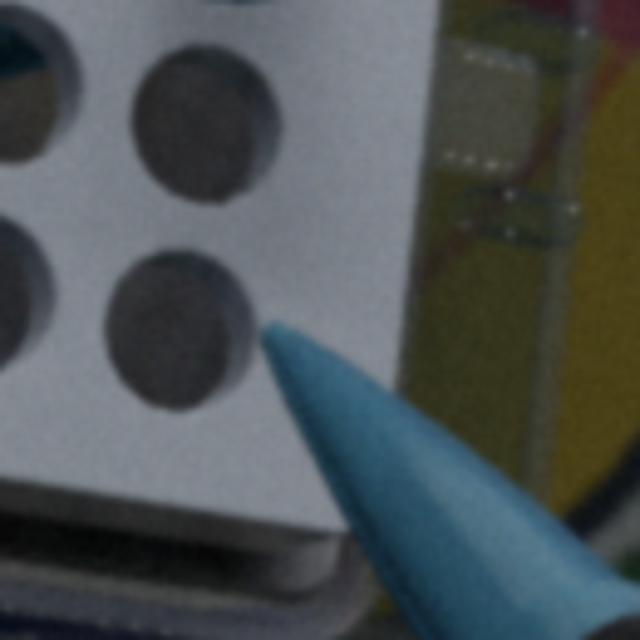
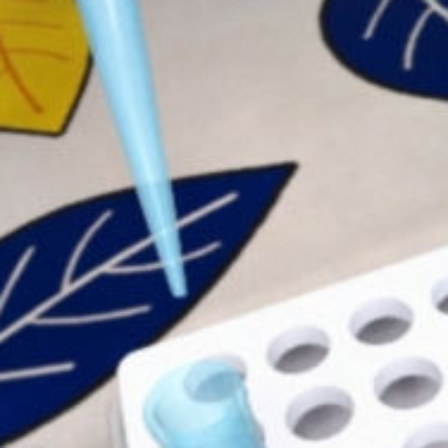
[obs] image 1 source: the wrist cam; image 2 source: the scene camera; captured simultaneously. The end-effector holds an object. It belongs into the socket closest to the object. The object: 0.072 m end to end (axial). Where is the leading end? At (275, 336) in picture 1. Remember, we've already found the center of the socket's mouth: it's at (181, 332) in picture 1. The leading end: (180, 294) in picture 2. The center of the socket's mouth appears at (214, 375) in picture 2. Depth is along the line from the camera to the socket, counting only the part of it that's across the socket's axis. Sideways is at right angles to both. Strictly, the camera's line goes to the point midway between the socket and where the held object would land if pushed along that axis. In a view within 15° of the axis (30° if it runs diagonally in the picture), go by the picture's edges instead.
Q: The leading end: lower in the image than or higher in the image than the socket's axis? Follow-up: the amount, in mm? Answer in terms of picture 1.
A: lower, 1.5 mm

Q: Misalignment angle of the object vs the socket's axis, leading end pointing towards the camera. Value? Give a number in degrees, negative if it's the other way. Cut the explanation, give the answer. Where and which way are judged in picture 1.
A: -15

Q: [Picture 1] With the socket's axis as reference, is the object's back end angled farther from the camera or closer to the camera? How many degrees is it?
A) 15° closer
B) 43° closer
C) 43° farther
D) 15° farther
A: A

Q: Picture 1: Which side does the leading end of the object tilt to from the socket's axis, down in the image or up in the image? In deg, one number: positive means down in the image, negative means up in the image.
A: -16

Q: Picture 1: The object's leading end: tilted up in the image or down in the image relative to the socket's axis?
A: up

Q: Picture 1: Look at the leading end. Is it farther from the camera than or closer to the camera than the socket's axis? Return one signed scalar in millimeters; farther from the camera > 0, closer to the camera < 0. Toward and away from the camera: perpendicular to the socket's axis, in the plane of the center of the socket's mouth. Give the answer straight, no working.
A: -0.6

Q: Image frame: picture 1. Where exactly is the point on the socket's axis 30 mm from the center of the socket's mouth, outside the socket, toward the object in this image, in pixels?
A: (433, 251)

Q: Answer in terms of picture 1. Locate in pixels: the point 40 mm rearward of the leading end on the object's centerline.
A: (501, 596)

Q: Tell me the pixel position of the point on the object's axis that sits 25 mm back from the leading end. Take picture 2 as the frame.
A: (125, 72)

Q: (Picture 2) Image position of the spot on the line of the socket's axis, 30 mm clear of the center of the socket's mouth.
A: (130, 181)

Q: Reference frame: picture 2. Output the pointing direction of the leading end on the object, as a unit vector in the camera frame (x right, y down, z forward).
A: [0.17, 0.91, 0.38]

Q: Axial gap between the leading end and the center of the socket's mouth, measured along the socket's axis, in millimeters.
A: 12.6 mm

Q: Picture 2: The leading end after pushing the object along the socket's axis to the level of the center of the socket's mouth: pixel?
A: (211, 366)

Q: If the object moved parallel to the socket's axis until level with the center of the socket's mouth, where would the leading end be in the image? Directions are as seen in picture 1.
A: (179, 364)
